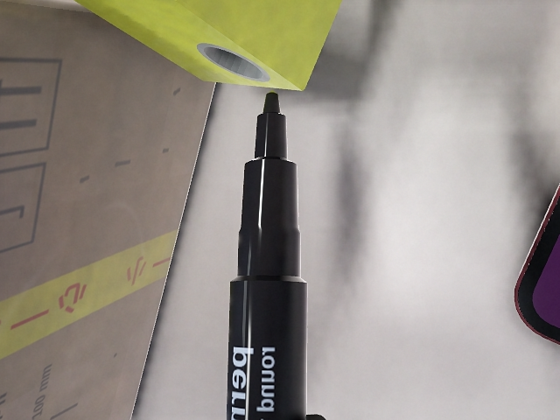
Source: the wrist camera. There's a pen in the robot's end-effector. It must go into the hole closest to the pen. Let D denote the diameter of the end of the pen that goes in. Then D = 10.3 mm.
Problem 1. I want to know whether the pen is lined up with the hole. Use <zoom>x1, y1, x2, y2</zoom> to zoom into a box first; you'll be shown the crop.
<zoom>120, 0, 430, 310</zoom>
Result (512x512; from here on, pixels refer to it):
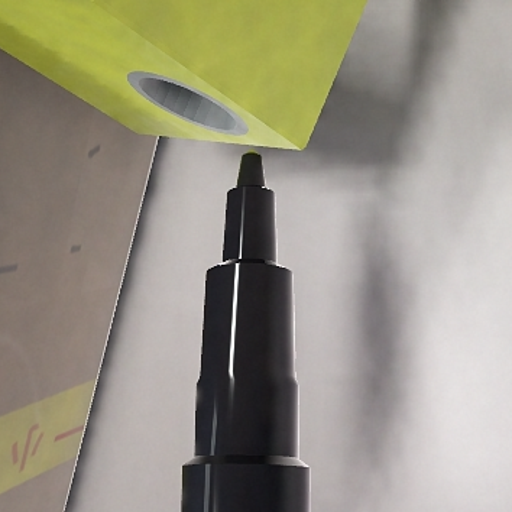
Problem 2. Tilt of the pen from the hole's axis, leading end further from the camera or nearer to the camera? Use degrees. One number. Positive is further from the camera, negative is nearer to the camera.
9
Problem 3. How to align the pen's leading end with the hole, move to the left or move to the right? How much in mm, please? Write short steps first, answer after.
Leading end at [251, 148], hole at [187, 104]
Gap along the axis ≈ 2.0 mm
Pushed straight in, it lands at [258, 133]
Its miss has a component of 76.1 px to the right
Scale that way ≈ 8.61 px/mm
Offset = 76.1 / 8.61 = 8.8 mm
Final answer: 8.8 mm left
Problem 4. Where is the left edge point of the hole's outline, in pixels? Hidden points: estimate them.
[138, 82]
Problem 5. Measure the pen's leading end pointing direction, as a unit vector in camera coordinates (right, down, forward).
[0.01, -0.99, 0.17]
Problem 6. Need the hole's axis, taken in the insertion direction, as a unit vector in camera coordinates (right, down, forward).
[0.38, -0.92, 0.07]
